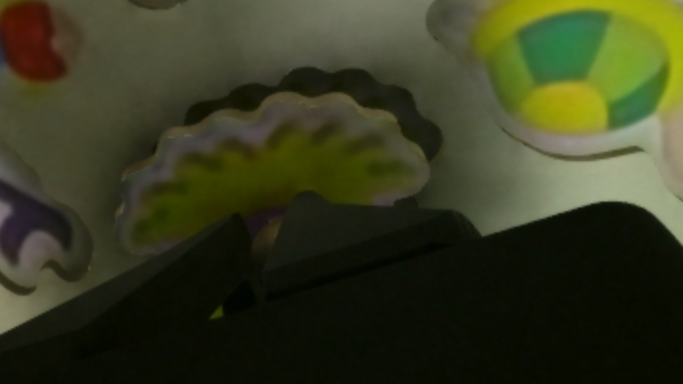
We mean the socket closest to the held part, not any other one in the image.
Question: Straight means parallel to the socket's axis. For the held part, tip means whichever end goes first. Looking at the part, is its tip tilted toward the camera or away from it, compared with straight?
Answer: toward
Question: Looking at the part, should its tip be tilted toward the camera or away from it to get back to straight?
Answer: away
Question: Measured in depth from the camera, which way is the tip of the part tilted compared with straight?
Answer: Toward the camera
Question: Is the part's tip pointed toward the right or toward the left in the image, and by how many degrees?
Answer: Toward the left, 3°
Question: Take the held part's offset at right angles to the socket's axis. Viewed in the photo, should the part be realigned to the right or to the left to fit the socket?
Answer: Right
